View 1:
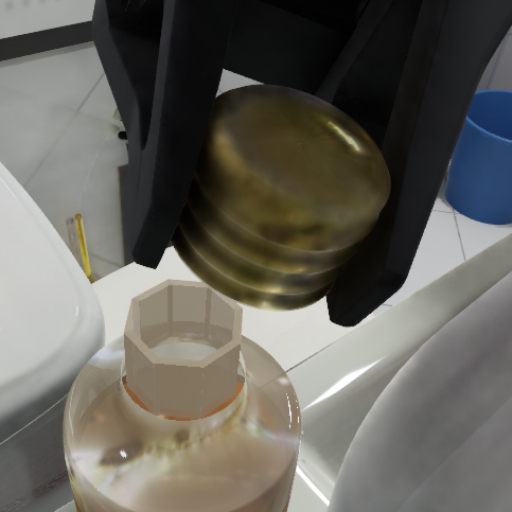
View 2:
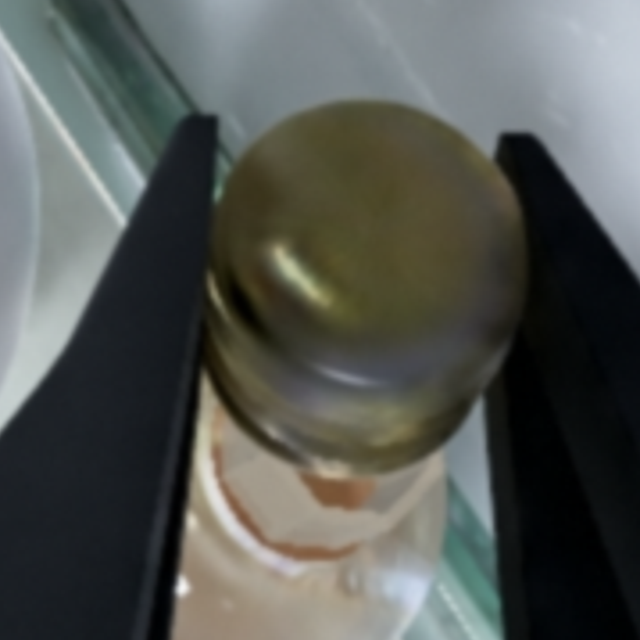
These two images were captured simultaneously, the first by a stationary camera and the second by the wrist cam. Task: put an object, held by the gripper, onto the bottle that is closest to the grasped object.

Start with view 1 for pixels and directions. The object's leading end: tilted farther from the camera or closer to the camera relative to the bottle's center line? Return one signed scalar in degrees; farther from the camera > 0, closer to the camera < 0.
+6

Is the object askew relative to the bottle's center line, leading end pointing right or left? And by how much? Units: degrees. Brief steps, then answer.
Leading end at (255, 236)
10 mm back along its center line: (281, 187)
If it were straight, that would be at (262, 179)
The difference has a component of 19.4 px right
At about 7.48 px/mm, that's 19.4 / 7.48 = 2.6 mm
Its rear end leans asin(2.6 / 10) = 15° that way, so its leading end points left
So: Left, 15°

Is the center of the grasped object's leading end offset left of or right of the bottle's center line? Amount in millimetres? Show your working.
Leading end at (255, 236), bottle at (185, 320)
Gap along the axis ≈ 21.8 mm
Pushed straight on, it lands at (243, 337)
Its miss has a component of 59.2 px right
Scale that way ≈ 5.93 px/mm
Offset = 59.2 / 5.93 = 10.0 mm
So: Right, 10.0 mm

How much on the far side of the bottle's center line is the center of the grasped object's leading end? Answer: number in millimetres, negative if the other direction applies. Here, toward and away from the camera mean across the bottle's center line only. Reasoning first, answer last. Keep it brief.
View 1: leading end at (255, 236), bottle at (185, 320)
View 2: leading end at (343, 321), bottle at (354, 419)
Let g be the gap along the axis, d the offset away from view 1's camera, and s the offset to the right in view 1
s ≈ 10.0 mm
In view 1 it looks 12.3 mm out along the axis: 0.68 g + 0.73 d - 0.05 s = 12.3
In view 2 it looks 2.9 mm out along the axis: 0.43 g - 0.45 d - 0.78 s = 2.9
Solving: g = 21.9 mm, d = -2.9 mm
So: -2.9
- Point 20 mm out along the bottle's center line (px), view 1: (187, 229)
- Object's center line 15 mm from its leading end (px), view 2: (366, 247)
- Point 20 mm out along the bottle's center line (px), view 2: (438, 371)
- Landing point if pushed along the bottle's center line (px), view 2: (263, 379)
